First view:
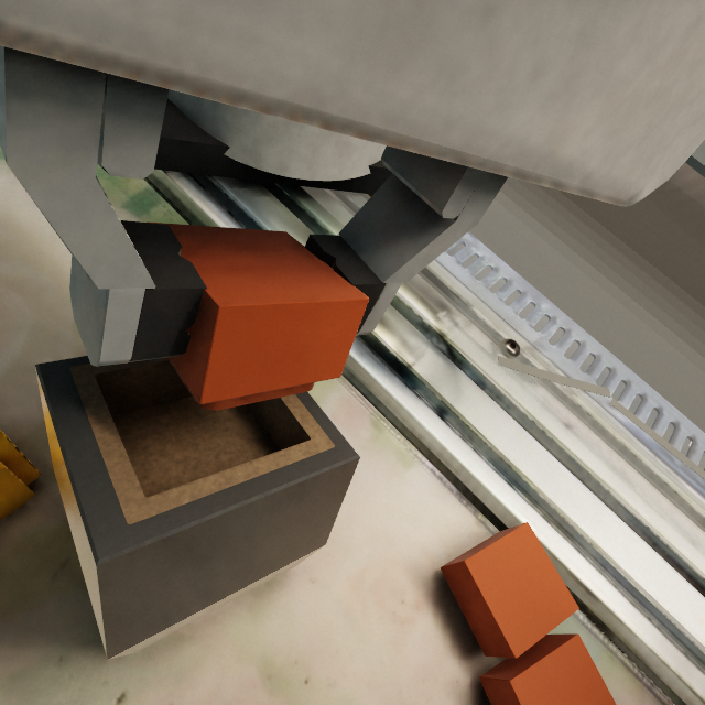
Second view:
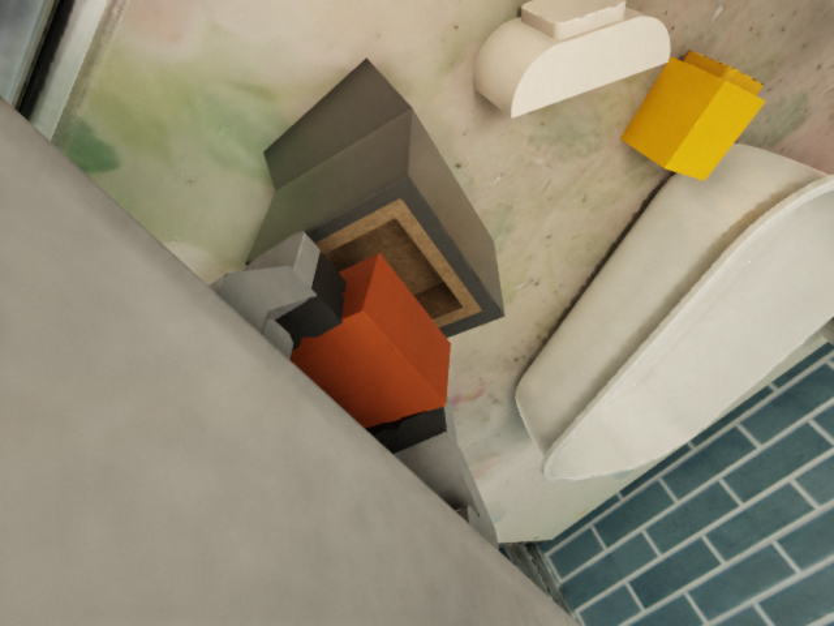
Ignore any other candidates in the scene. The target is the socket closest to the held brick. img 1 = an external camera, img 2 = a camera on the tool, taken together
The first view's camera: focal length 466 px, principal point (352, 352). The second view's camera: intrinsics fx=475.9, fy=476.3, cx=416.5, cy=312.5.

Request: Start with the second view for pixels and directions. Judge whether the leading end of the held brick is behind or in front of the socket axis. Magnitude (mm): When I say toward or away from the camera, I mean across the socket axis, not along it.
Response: in front, 6 mm
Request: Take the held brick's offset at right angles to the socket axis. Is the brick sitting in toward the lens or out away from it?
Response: in
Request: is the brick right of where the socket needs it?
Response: no
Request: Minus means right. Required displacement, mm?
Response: -2 mm
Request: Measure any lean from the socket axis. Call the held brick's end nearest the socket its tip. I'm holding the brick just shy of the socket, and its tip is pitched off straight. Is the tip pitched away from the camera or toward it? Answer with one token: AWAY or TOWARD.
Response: AWAY
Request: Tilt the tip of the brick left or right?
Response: Left
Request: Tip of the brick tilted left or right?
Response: Right
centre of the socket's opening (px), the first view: (203, 407)
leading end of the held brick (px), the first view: (236, 363)
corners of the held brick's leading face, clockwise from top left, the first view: (151, 335), (259, 326), (318, 390), (203, 415)
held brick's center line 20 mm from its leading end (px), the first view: (255, 280)
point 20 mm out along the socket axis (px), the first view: (210, 336)
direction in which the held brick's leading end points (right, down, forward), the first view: [-0.31, 0.82, 0.48]
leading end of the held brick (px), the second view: (368, 310)
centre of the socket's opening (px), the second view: (377, 291)
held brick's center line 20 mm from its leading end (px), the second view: (352, 369)
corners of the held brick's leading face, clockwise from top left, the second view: (296, 293), (380, 252), (439, 327), (358, 357)
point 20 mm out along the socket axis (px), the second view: (371, 344)
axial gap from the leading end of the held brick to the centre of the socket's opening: 13 mm
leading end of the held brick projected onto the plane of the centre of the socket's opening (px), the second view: (373, 275)
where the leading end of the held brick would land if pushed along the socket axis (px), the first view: (229, 407)
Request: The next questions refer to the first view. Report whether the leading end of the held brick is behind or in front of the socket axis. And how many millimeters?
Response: 0 mm
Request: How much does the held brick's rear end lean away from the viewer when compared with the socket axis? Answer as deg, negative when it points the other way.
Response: 5
